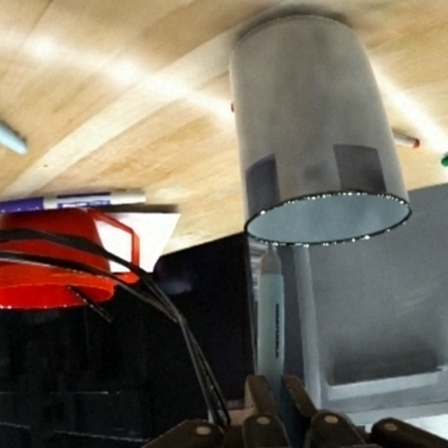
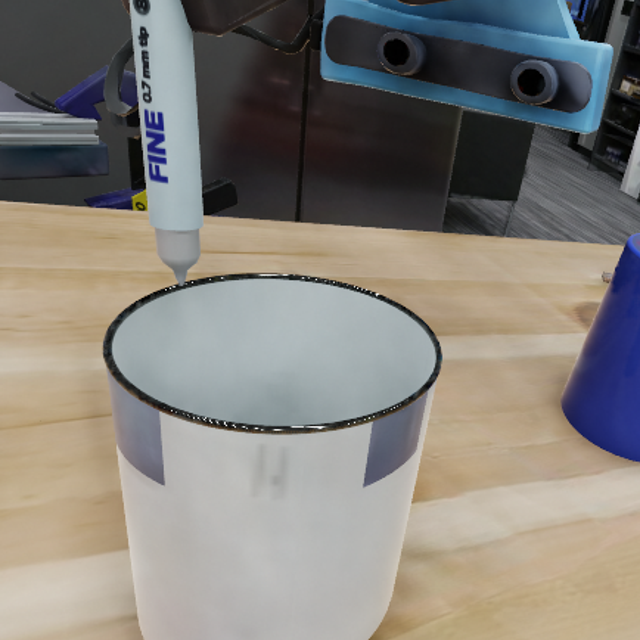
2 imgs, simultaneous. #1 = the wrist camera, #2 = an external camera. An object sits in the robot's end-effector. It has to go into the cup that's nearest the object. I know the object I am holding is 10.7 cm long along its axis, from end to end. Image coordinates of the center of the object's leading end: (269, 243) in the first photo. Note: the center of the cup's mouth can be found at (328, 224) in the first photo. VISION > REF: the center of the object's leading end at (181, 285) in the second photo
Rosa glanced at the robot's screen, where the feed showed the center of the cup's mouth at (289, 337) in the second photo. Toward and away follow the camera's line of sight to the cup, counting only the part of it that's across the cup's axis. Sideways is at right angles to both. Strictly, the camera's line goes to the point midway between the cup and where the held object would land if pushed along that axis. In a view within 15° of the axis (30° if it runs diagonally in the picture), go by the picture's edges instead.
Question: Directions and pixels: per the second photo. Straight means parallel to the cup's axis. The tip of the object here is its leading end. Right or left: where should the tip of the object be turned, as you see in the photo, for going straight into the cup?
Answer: left
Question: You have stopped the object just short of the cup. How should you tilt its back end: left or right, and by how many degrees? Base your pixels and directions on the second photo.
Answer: Right, 3°
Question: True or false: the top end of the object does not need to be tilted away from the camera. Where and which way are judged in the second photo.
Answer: True
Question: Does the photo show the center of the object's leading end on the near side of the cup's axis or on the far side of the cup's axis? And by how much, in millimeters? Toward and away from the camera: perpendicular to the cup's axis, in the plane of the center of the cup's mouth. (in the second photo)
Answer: Far side, 12.2 mm
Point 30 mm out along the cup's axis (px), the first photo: (336, 293)
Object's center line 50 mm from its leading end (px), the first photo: (270, 362)
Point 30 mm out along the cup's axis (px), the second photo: (296, 220)
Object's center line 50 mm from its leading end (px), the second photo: (163, 54)
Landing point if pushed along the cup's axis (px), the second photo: (182, 310)
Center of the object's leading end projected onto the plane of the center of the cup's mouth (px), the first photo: (268, 228)
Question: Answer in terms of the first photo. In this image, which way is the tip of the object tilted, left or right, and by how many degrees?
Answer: Right, 4 degrees
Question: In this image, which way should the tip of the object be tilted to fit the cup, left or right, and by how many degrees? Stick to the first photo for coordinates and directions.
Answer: Left, 4 degrees
